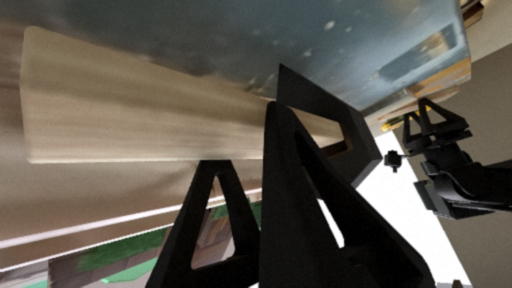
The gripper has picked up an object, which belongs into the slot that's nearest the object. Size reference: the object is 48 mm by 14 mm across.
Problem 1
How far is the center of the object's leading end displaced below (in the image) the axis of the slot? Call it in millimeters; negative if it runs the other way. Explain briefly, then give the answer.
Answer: Leading end at (312, 141), slot at (312, 151)
Gap along the axis ≈ 2.9 mm
Pushed straight in, it lands at (313, 141)
Its miss has a component of 9.3 px toward the top of the picture
Scale that way ≈ 1.25 px/mm
Offset = 9.3 / 1.25 = 7.4 mm
So: -7.4
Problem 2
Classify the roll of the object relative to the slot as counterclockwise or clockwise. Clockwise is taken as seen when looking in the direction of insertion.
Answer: clockwise
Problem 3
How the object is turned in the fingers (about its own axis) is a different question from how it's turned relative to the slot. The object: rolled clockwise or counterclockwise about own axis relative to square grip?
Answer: clockwise
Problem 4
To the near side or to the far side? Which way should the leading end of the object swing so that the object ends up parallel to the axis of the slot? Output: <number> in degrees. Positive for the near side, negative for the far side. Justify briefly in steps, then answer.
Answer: Leading end at (312, 141)
50 mm back along its center line: (273, 137)
If it were straight, that would be at (273, 139)
The difference has a component of 0.7 px to the far side
At about 1.32 px/mm, that's 0.7 / 1.32 = 0.5 mm
Its back end leans asin(0.5 / 50) = 1° that way, so its leading end points to the near side
So: -1
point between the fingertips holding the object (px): (242, 130)
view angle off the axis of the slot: 26°
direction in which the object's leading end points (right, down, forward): [0.68, 0.04, 0.73]
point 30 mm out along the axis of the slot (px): (292, 151)
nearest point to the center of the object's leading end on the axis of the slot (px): (311, 151)
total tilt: 1°
